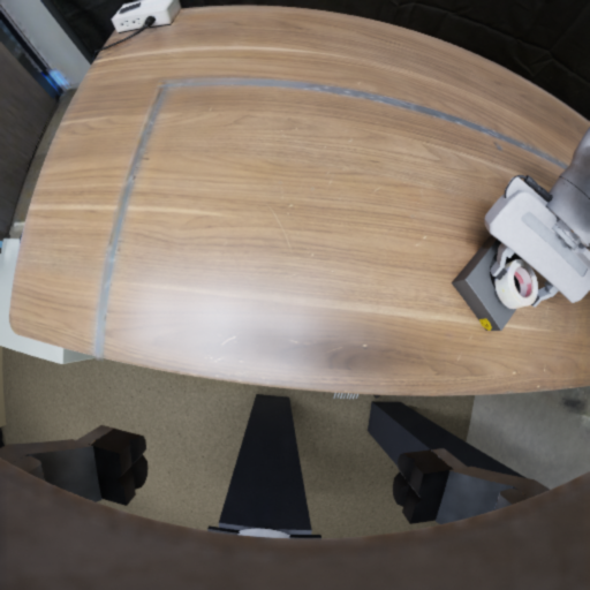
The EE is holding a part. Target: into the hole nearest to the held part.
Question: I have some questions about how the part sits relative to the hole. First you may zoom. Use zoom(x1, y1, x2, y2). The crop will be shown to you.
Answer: zoom(450, 220, 570, 340)
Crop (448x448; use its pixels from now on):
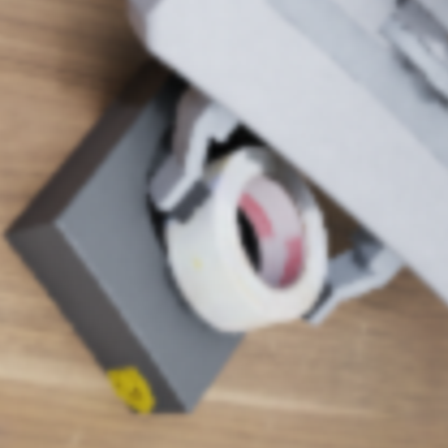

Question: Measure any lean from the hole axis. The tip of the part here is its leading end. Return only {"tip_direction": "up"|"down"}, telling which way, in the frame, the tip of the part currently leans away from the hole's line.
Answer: {"tip_direction": "down"}

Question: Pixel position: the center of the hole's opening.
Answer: (210, 202)

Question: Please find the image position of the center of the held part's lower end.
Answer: (224, 250)

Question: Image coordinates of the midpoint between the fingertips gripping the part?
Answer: (231, 261)

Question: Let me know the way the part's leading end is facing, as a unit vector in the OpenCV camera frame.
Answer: [-0.09, 0.20, 0.98]

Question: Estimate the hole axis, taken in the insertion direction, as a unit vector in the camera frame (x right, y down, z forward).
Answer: [-0.06, 0.09, 0.99]

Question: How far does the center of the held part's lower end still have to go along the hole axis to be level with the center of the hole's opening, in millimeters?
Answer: Unclear from this far: probably 0 to 17 mm. A closer look would settle it.

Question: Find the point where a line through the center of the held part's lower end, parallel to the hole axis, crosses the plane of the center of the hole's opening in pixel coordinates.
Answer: (217, 251)

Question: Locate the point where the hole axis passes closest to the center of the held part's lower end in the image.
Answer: (217, 200)
